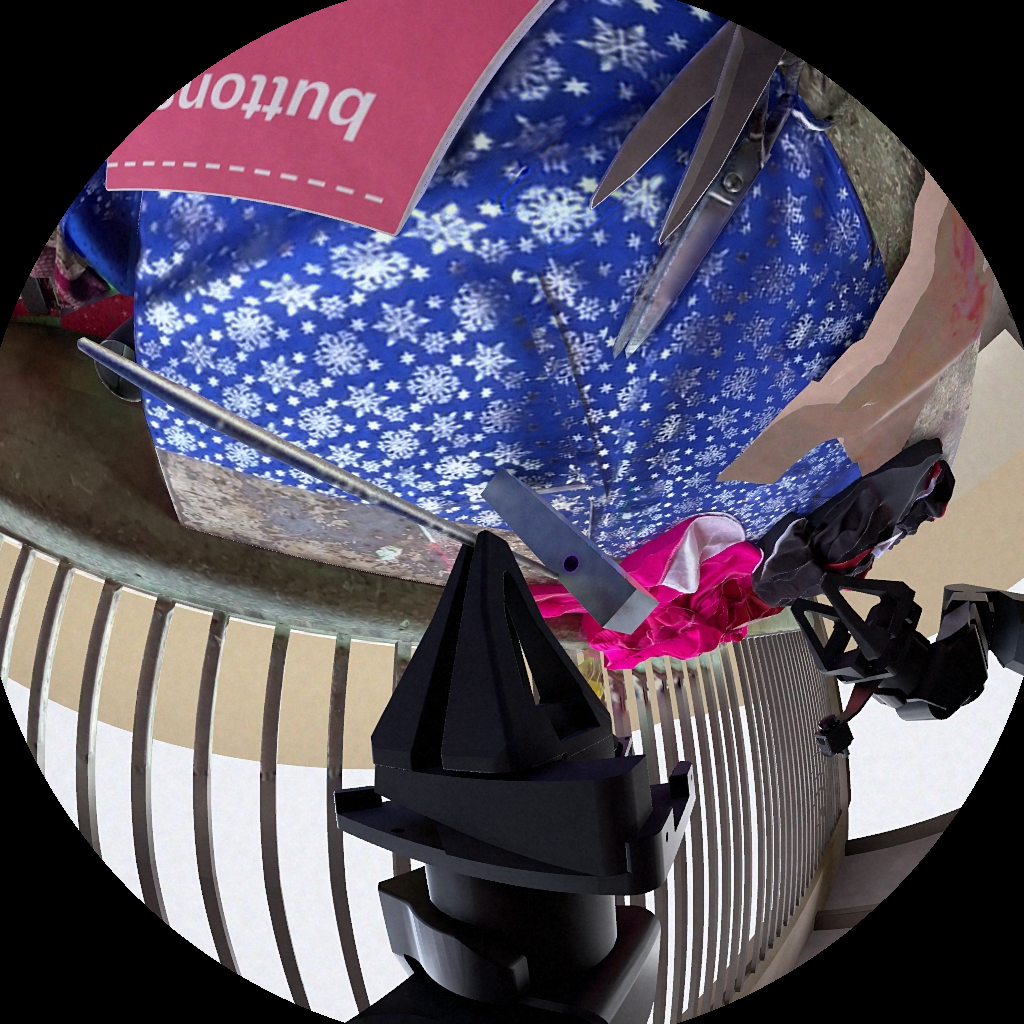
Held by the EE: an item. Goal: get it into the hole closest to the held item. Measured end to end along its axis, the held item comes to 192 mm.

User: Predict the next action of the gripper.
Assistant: Swing the item's rear end 6° to the far side, pivoting on its leading end. Shift the item 8.6 mm toward the top of the picture and 3.5 mm to the near side. Then push it straight in.
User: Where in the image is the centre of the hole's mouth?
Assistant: [571, 563]
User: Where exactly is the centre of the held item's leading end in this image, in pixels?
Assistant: [557, 576]
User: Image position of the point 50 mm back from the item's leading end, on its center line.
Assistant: [500, 551]
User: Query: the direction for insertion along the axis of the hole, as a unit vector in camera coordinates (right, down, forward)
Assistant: [0.61, 0.36, 0.71]
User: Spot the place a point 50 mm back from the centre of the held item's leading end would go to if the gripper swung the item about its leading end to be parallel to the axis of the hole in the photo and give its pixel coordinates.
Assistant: [491, 546]
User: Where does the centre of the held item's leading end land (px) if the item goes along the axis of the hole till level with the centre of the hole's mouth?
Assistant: [557, 576]
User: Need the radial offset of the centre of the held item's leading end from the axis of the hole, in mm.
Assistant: 9.3 mm
